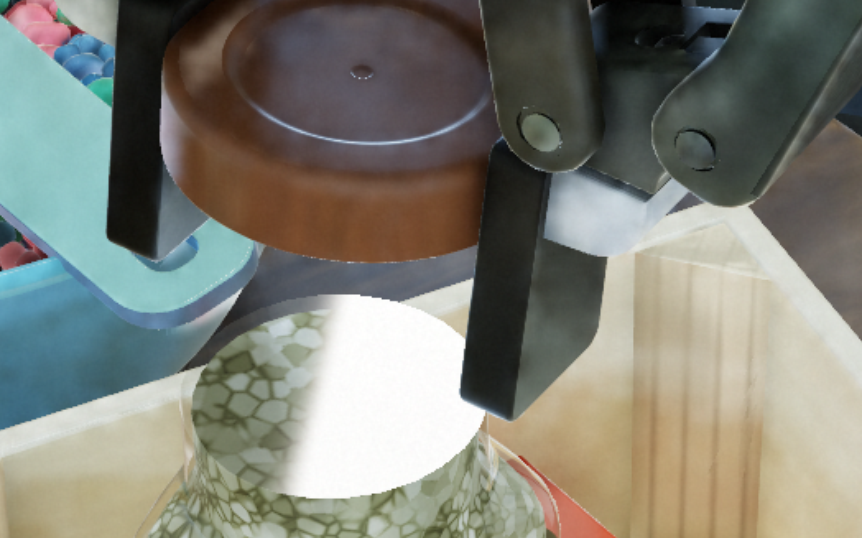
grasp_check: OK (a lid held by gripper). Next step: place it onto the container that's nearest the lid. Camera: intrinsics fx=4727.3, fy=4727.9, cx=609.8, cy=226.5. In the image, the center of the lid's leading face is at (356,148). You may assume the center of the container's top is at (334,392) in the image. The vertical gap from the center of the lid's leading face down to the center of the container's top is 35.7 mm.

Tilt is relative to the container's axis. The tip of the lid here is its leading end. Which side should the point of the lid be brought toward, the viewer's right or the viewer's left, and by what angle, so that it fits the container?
The viewer's right, 5°

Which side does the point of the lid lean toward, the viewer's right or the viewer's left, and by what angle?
The viewer's left, 5°

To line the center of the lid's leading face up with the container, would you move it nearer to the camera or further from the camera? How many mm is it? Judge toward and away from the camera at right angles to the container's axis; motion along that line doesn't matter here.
nearer, 2 mm

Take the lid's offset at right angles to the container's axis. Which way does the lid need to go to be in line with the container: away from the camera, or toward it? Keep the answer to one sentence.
It needs to go toward the camera.

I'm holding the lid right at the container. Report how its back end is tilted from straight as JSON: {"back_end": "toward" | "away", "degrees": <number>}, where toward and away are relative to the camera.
{"back_end": "away", "degrees": 3}

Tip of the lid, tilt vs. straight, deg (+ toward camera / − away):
3°

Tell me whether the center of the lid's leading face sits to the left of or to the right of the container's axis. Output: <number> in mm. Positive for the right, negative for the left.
4

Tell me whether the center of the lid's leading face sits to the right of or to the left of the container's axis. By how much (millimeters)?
right, 4 mm

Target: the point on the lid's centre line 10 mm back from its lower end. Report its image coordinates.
(362,76)

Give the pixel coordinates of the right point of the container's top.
(489,387)

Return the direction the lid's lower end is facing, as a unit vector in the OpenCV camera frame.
[-0.09, 0.80, 0.59]

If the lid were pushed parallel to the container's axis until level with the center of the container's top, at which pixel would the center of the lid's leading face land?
(363,381)

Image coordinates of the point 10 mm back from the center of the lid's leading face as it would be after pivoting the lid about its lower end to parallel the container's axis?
(354,79)

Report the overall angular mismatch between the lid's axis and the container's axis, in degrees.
6°
